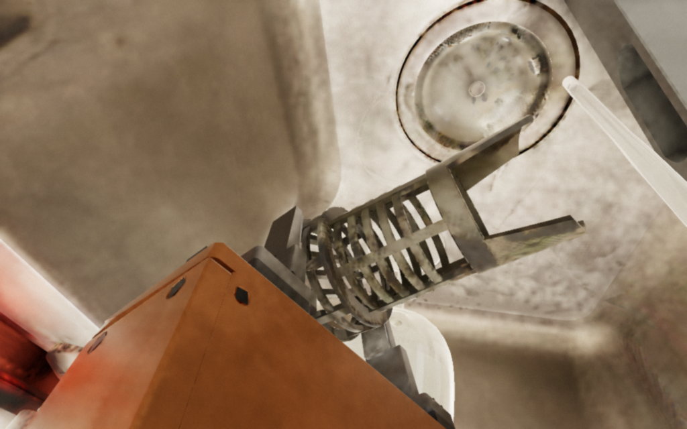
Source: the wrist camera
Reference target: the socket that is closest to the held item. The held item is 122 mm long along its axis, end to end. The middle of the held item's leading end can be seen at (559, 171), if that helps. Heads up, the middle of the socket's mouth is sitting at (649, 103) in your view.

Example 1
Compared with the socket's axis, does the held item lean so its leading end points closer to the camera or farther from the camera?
farther
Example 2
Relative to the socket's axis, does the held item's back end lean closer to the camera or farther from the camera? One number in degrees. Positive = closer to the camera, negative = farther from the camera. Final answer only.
8
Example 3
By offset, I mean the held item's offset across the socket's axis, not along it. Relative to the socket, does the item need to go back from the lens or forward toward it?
Back from the lens, 26.5 mm.
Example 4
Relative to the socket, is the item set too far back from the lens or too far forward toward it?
Too far forward toward the lens, 26.5 mm.
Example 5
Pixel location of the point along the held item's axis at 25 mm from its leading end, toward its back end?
(497, 199)
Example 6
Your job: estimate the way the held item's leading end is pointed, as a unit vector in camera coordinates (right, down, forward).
[0.81, -0.44, -0.40]
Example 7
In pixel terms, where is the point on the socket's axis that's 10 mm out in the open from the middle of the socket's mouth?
(619, 116)
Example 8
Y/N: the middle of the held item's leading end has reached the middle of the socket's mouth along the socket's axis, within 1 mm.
no
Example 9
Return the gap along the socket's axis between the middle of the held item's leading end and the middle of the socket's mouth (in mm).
38.5
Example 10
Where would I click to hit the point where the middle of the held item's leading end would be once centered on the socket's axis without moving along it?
(545, 147)
